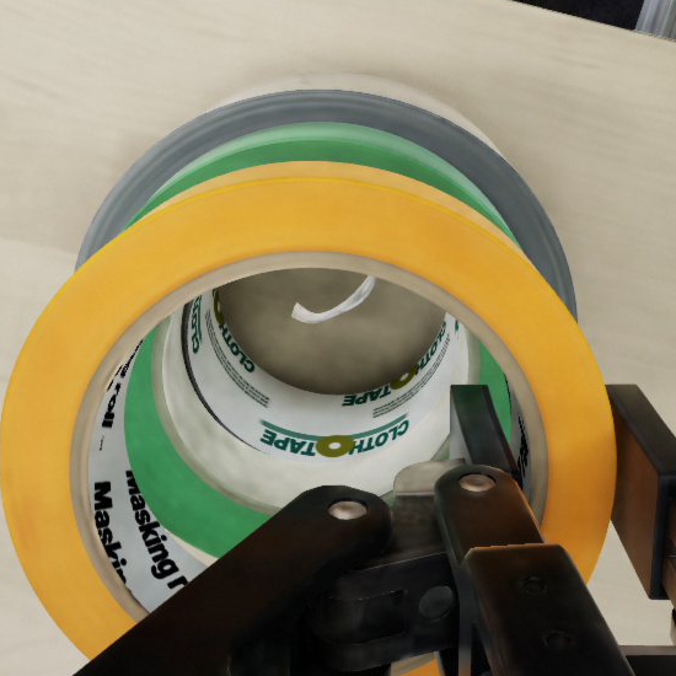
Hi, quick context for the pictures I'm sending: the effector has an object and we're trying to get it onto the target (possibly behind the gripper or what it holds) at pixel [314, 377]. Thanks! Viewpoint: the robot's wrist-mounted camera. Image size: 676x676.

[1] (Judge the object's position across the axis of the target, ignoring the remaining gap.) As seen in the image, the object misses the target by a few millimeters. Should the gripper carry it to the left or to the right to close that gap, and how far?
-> To the left, 2 mm

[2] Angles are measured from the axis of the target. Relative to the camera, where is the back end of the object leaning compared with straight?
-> Toward the camera

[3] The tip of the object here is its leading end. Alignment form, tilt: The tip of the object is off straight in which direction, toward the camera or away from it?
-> The tip is off straight by 4° away from the camera.

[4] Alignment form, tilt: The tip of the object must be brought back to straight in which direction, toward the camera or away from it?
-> The tip must be brought back 4° toward the camera.

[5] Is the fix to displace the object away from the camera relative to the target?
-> Yes

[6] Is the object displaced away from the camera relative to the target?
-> No
